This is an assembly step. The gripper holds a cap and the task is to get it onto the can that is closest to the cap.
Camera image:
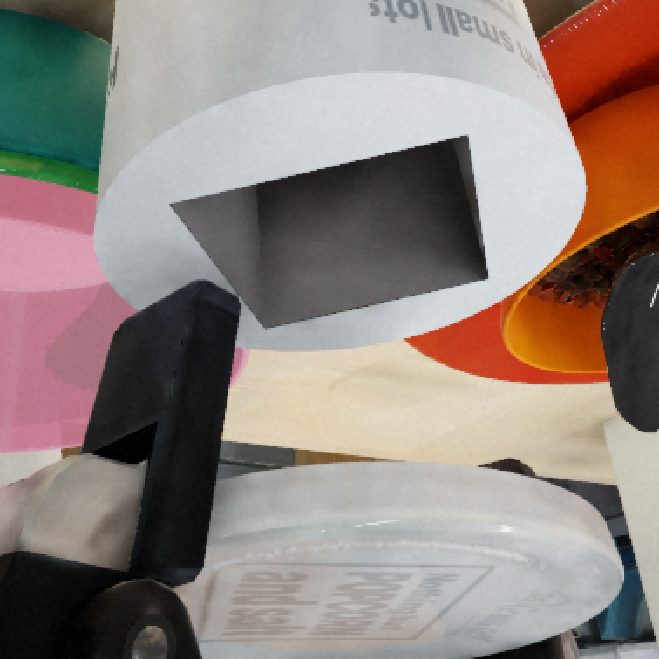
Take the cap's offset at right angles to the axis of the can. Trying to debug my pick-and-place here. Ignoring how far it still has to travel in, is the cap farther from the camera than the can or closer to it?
Farther
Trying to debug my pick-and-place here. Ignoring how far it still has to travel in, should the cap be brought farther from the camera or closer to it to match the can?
Closer
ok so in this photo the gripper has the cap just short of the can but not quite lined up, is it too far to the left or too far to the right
too far to the left
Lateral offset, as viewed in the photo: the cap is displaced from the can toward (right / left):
Left
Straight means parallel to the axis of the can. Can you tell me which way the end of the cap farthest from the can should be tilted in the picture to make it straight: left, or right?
Right
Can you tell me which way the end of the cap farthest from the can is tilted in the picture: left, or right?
Left
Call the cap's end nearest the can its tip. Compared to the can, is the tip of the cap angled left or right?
Right.
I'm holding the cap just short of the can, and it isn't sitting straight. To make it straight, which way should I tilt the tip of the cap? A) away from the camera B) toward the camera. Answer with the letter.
B
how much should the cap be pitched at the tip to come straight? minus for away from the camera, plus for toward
+7°
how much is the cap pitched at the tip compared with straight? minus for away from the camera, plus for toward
-7°
